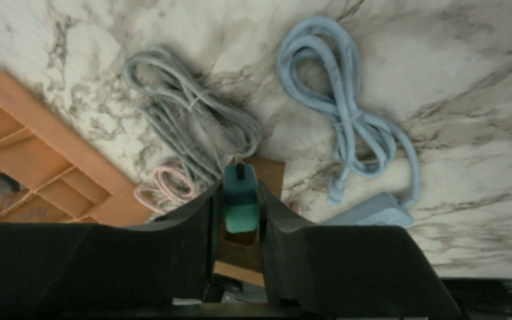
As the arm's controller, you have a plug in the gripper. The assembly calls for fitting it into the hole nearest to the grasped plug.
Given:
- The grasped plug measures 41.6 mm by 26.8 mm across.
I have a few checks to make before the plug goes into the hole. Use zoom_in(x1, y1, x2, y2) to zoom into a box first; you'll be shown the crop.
zoom_in(150, 100, 320, 270)
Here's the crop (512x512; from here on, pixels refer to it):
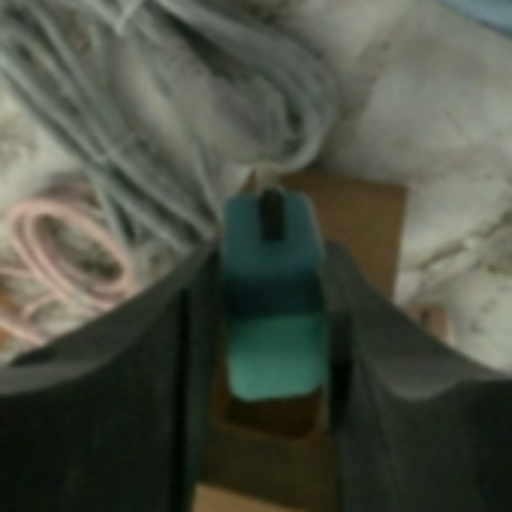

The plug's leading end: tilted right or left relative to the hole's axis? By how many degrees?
0 degrees

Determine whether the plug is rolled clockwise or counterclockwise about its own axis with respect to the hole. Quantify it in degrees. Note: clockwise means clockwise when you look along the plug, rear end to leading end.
Counterclockwise, 21 degrees

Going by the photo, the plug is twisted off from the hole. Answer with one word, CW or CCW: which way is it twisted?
CCW

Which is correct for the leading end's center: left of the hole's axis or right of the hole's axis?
Left

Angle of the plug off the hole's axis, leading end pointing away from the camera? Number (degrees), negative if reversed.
-9

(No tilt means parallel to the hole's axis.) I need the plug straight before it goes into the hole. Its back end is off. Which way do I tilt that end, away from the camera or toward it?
Toward the camera.

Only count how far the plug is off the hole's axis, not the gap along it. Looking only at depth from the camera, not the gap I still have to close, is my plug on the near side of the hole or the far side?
It's on the far side.

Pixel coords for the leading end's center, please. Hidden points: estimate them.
(272, 346)

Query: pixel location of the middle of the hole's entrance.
(279, 358)

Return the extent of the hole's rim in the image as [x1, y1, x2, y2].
[202, 292, 342, 444]

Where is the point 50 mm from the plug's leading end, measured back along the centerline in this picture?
(270, 213)

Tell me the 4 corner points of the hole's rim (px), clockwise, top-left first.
(255, 292), (342, 311), (311, 444), (202, 416)

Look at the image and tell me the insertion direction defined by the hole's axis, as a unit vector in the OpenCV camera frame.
[-0.05, 0.79, 0.61]

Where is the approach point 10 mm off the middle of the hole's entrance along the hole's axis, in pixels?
(279, 340)

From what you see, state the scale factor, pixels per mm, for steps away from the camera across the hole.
2.8

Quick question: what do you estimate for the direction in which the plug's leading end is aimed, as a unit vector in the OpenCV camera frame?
[-0.03, 0.88, 0.48]

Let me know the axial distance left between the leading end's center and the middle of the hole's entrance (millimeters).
4.4 mm

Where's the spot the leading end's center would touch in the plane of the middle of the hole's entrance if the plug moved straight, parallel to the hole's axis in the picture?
(273, 354)
